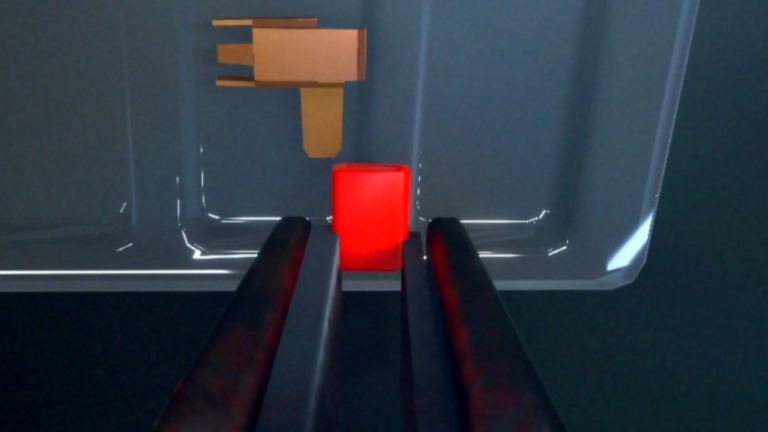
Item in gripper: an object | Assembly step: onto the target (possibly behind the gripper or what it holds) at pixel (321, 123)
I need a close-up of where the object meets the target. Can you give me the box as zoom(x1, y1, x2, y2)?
zoom(180, 10, 500, 330)
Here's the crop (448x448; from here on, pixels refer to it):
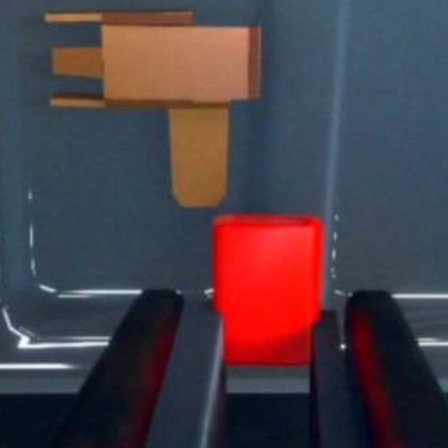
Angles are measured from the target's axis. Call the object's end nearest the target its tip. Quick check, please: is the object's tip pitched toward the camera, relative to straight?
No
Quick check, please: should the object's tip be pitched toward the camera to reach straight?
Yes
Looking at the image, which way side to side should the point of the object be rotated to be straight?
Left
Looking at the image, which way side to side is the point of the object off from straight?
Right
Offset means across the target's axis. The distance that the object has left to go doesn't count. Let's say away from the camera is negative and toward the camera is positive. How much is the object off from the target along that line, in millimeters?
-10.0 mm
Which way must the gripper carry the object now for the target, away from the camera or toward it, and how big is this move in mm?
Toward the camera, 10.0 mm.
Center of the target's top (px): [198, 158]
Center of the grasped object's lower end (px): [266, 281]
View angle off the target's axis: 13°
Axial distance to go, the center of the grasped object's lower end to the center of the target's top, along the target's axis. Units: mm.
Unclear when looking along the axis: about 1 to 12 mm. A side view would help.
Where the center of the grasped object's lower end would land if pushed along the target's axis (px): [260, 265]
